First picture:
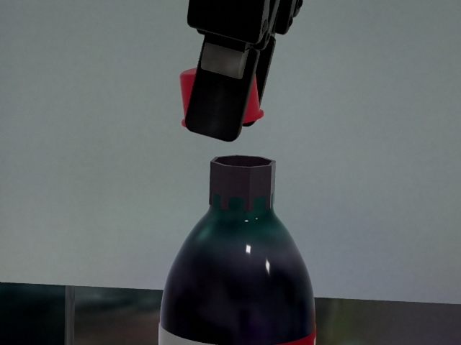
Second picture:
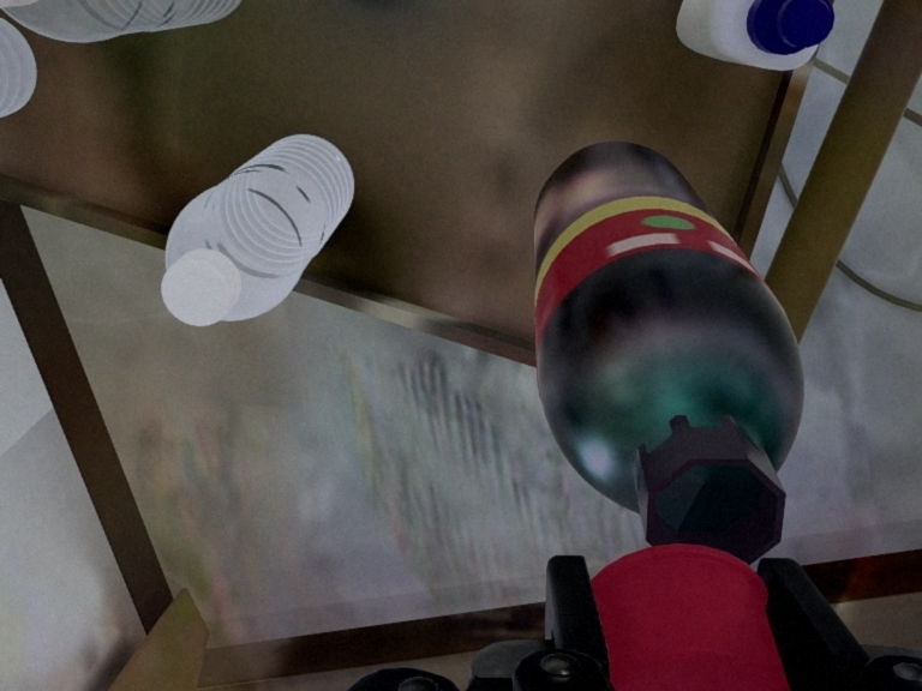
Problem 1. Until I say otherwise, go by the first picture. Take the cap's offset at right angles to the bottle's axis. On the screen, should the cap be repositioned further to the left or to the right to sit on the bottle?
It should be repositioned further to the right.
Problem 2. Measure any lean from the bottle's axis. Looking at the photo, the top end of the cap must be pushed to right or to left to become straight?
right
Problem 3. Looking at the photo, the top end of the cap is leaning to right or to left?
left
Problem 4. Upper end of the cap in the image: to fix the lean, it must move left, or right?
right
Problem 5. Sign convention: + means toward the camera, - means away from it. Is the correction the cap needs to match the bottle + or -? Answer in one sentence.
The correction is +.
